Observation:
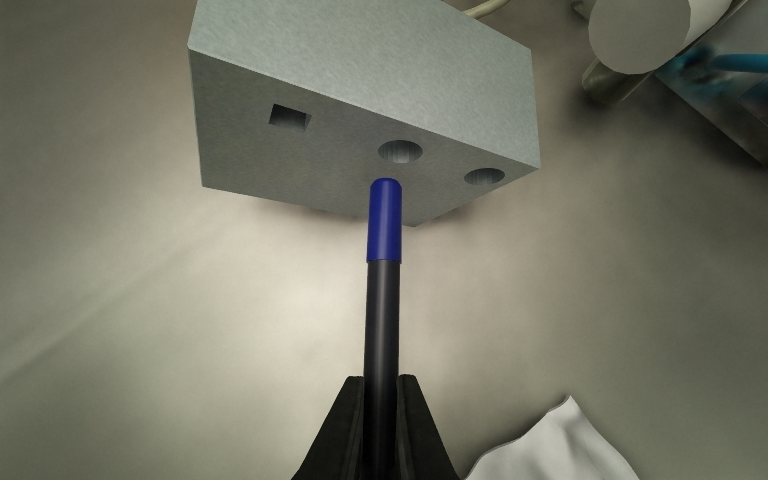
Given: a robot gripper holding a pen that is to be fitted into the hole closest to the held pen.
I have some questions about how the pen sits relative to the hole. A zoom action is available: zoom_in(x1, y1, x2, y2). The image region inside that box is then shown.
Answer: zoom_in(280, 130, 480, 330)
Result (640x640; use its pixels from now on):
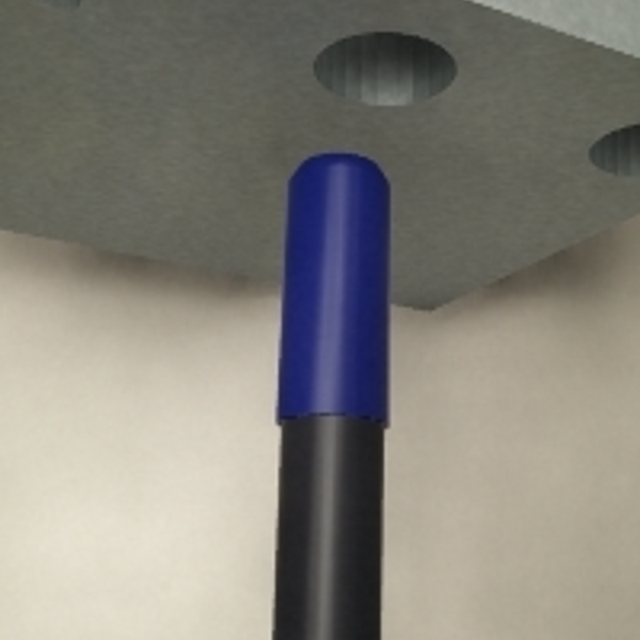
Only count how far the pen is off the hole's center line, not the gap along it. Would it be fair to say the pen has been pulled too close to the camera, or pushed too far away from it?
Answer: pushed
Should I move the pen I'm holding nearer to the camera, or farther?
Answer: I should move it nearer.
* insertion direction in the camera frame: [0.04, -0.97, 0.26]
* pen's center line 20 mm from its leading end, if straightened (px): (331, 349)
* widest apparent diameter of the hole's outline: 143 px
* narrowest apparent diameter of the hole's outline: 73 px
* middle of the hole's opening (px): (385, 71)
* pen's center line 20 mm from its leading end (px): (334, 349)
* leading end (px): (339, 170)
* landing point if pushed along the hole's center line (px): (342, 94)
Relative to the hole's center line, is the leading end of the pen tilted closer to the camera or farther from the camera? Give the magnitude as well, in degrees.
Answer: 0.0 degrees
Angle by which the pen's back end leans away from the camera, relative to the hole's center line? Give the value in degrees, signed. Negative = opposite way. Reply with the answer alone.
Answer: 0.0
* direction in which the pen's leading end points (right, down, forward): [0.03, -0.97, 0.26]
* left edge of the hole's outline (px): (313, 68)
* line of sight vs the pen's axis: 65.5 degrees
